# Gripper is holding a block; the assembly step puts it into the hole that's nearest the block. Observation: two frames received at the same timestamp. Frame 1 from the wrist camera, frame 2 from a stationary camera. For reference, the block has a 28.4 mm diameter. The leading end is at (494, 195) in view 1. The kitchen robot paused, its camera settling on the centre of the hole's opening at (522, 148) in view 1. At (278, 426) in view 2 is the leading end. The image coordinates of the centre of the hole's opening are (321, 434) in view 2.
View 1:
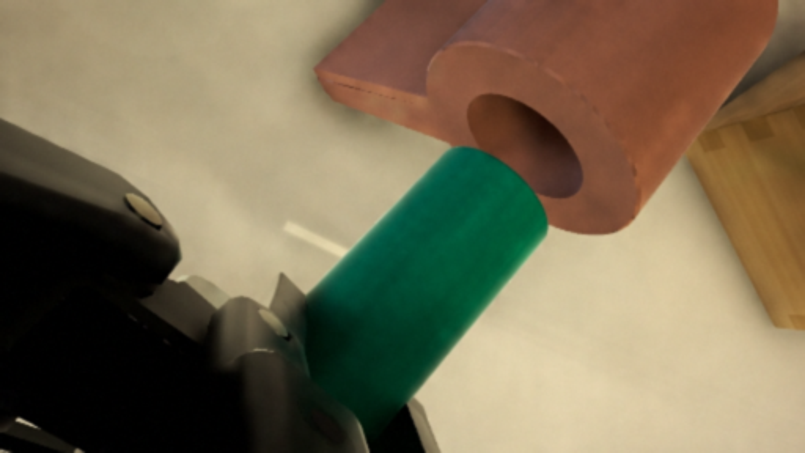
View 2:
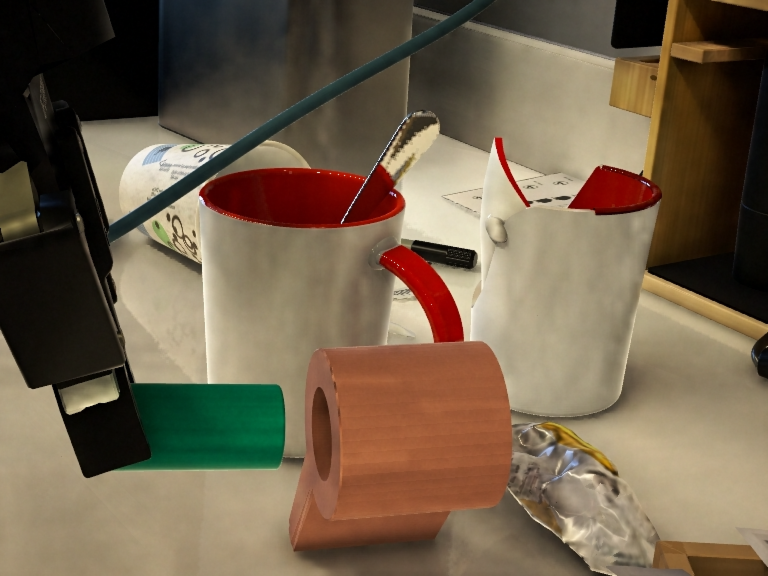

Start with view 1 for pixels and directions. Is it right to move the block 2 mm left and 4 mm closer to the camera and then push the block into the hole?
No. That move goes the wrong way. Tilt the block's rear end 3° farther from the camera, pivoting on its leading end. Shift the block 2 mm left and 4 mm farther from the camera. Then slide it straight in.

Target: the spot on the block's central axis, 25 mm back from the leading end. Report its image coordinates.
(419, 277)

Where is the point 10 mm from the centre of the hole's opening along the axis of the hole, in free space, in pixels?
(495, 178)

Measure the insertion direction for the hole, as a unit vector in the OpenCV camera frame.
[0.65, -0.71, 0.27]

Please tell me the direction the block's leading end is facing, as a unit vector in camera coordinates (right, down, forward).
[0.65, -0.68, 0.33]

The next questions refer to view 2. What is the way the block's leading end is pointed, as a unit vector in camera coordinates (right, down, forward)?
[0.97, 0.03, 0.24]

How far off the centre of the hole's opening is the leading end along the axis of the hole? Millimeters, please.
15 mm

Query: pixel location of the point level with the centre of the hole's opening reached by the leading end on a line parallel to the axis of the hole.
(322, 424)

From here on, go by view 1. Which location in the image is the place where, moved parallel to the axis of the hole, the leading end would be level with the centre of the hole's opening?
(535, 148)
